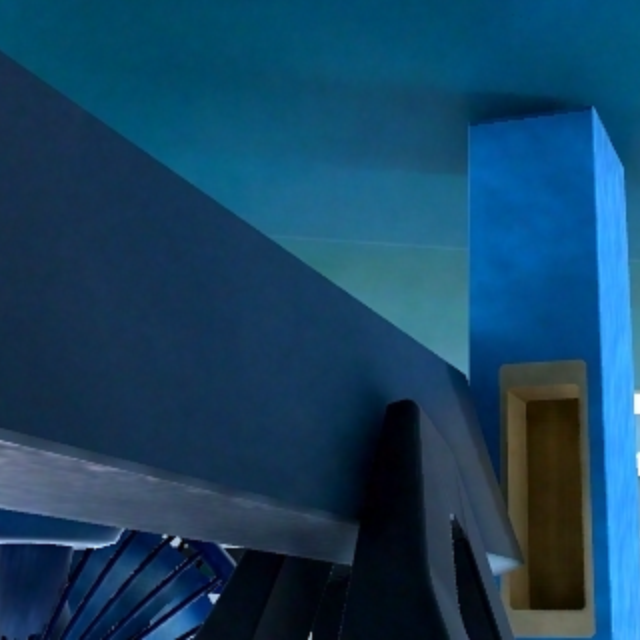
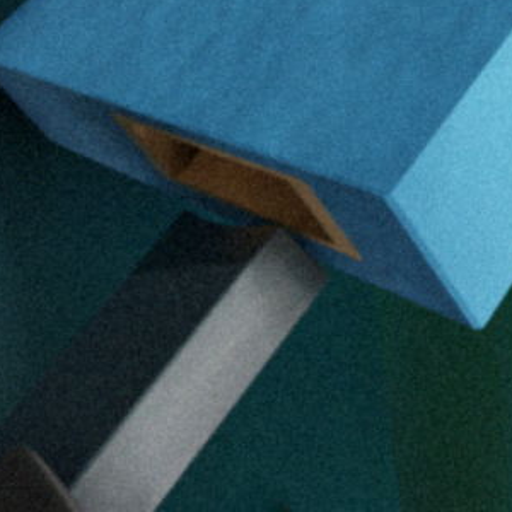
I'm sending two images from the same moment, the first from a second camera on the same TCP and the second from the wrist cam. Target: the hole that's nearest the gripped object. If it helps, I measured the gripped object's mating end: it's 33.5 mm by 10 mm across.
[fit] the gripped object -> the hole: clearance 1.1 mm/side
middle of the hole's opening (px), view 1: [544, 494]
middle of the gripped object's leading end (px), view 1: [467, 475]
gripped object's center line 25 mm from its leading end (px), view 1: [415, 452]
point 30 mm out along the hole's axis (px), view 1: [492, 471]
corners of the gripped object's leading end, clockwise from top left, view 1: [413, 393], [465, 372], [526, 565], [469, 585]
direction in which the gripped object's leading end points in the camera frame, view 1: [0.33, 0.32, 0.89]
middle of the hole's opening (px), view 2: [223, 178]
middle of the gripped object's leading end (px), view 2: [252, 238]
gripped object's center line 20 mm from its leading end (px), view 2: [157, 355]
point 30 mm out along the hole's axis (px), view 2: [65, 367]
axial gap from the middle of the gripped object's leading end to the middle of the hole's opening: 1.1 mm
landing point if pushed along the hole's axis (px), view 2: [257, 232]
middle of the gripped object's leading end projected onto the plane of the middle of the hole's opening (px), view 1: [469, 476]
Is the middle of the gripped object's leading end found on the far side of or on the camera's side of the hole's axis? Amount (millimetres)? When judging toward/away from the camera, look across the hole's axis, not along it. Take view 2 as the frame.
10.5 mm to the far side
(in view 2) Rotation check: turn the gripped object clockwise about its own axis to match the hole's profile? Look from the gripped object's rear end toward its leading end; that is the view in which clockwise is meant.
yes
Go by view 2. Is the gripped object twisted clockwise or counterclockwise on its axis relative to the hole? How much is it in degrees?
17.9° counterclockwise
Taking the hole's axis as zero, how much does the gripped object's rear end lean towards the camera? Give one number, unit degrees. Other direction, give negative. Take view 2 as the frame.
-0.9
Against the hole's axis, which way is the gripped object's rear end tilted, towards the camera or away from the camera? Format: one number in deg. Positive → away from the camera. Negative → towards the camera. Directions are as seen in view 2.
0.9
